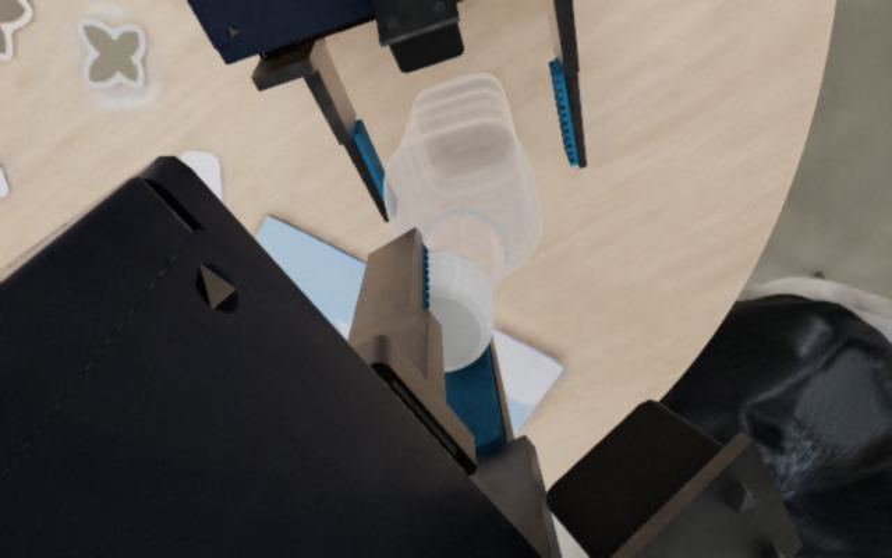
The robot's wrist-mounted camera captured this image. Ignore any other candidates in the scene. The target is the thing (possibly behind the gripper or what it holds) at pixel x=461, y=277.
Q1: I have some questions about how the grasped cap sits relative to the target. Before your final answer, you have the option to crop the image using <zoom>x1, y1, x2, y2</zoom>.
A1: <zoom>330, 210, 540, 420</zoom>
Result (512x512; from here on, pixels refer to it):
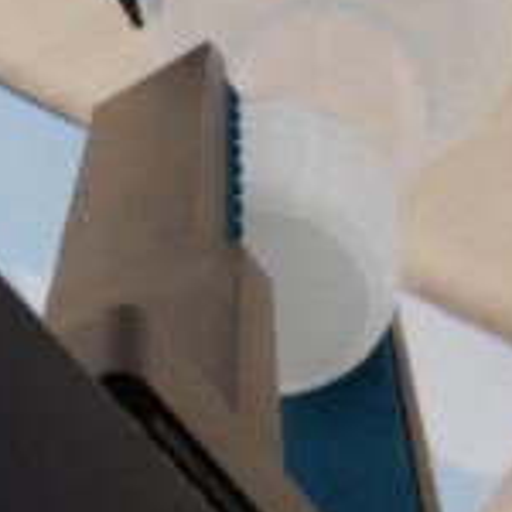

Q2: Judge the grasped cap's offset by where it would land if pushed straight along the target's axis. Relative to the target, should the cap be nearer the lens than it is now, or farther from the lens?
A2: Nearer

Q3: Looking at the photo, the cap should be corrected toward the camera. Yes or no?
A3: Yes

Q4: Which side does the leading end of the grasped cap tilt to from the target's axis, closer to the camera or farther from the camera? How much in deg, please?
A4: 6 degrees closer

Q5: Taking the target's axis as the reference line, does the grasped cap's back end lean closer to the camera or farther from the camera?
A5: farther

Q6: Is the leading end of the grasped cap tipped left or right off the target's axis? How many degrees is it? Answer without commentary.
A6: 1 degree right

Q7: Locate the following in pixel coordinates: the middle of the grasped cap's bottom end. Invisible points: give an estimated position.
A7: x=266, y=194

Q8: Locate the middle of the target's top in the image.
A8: x=321, y=163

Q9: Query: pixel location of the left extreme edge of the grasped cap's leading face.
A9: x=144, y=186

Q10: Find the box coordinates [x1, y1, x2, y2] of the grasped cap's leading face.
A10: [144, 88, 389, 289]

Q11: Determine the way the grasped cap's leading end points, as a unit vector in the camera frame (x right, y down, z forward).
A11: [0.05, -0.55, 0.83]

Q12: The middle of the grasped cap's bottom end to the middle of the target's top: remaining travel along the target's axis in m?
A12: 0.004 m

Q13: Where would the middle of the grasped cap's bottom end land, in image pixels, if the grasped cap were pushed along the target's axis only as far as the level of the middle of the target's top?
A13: x=268, y=178

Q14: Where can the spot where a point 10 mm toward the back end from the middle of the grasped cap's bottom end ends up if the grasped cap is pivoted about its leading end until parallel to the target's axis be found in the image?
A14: x=263, y=234

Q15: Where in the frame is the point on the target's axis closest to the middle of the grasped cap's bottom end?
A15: x=321, y=179
